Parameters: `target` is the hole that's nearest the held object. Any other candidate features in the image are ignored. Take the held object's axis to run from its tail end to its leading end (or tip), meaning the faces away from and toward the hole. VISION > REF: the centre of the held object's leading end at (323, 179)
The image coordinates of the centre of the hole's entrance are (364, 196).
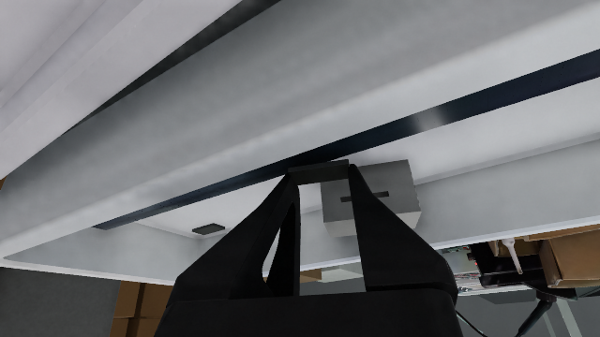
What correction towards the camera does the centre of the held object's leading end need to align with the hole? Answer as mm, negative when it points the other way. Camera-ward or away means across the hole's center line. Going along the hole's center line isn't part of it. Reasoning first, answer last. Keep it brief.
Leading end at (323, 179), hole at (364, 196)
Gap along the axis ≈ 38.7 mm
Pushed straight in, it lands at (332, 207)
Its miss has a component of 4.4 px towards the camera
Scale that way ≈ 1.55 px/mm
Offset = 4.4 / 1.55 = 2.8 mm
Answer: -2.8

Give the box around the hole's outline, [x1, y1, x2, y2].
[339, 190, 389, 202]

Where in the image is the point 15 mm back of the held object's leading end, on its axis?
(317, 165)

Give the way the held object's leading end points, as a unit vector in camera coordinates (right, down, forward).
[0.23, 0.46, 0.86]

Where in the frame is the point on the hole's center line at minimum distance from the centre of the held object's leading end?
(362, 167)

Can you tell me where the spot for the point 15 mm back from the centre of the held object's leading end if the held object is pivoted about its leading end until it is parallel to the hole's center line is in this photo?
(318, 165)

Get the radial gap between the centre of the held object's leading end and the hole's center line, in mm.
20.0 mm
